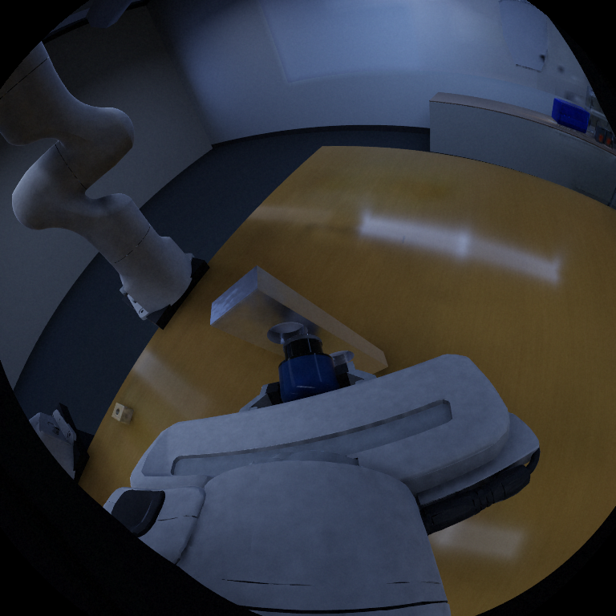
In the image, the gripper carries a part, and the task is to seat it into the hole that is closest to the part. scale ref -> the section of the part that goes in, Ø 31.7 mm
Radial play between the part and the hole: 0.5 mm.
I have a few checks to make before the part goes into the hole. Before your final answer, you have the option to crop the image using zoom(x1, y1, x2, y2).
zoom(230, 310, 360, 440)
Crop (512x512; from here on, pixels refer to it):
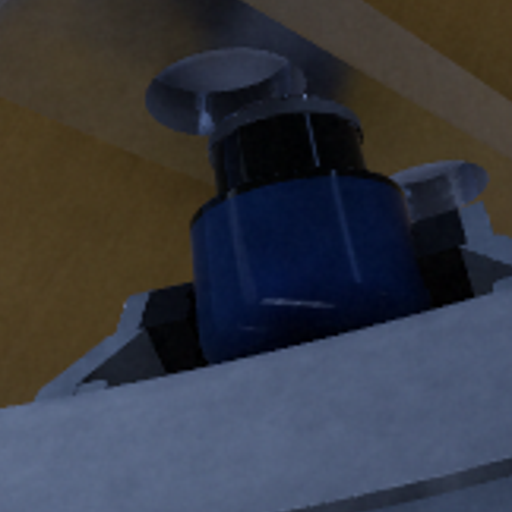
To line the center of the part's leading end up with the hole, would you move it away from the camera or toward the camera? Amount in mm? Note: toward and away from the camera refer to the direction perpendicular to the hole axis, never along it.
toward, 7 mm
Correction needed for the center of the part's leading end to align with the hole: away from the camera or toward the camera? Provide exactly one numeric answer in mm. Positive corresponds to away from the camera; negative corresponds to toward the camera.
-7
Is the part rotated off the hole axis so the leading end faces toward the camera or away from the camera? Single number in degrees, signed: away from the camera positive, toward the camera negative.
-1.4
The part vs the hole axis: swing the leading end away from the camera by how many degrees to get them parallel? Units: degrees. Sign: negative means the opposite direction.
1.4
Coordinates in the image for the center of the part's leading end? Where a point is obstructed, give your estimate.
[283, 130]
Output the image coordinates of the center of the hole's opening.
[225, 94]
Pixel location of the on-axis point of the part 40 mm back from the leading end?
[314, 313]
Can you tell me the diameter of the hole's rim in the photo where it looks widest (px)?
161 px
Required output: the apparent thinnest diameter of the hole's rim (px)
85 px
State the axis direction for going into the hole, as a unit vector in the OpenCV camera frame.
[-0.16, -0.78, 0.60]
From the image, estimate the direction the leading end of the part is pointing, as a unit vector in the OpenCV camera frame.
[-0.16, -0.80, 0.58]
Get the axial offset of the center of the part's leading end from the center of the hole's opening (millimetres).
6 mm
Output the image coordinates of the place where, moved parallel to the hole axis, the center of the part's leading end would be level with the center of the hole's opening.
[278, 105]
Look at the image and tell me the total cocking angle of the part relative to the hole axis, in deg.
1.4°
